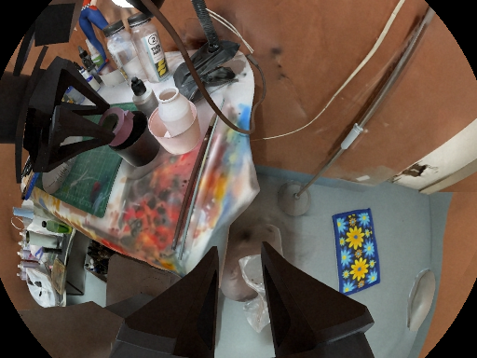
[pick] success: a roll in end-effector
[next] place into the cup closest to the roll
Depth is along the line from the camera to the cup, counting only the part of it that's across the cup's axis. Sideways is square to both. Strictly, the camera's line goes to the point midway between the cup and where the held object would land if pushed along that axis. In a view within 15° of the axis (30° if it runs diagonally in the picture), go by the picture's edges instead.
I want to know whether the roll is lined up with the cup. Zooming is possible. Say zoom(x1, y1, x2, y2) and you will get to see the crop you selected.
zoom(70, 80, 180, 190)
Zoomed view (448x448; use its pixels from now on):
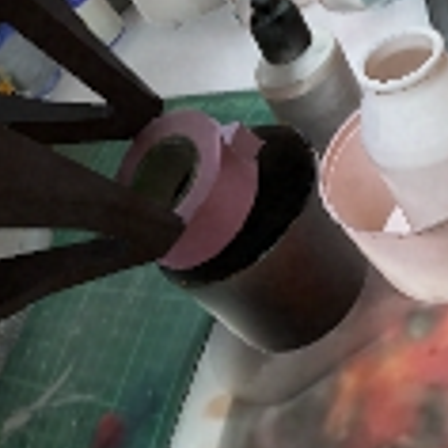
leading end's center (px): (199, 199)
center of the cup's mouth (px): (229, 199)
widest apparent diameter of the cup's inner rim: 191 px
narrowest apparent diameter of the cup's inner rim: 114 px
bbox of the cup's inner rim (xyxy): [155, 125, 312, 283]
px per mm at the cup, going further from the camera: 1.8
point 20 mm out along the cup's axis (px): (199, 162)
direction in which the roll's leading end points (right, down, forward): [0.00, 0.13, 0.99]
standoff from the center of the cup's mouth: 0.0217 m
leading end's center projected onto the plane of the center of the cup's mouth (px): (234, 239)
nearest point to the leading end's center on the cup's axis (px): (196, 159)

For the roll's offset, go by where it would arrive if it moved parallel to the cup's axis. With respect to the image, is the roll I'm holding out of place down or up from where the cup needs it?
down

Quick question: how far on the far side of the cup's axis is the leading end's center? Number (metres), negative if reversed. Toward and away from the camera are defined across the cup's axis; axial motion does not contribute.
-0.0168

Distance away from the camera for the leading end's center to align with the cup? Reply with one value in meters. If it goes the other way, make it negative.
0.0168

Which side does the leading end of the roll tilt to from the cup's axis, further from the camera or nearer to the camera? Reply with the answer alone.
further

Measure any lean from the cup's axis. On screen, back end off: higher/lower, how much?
Lower, 10°
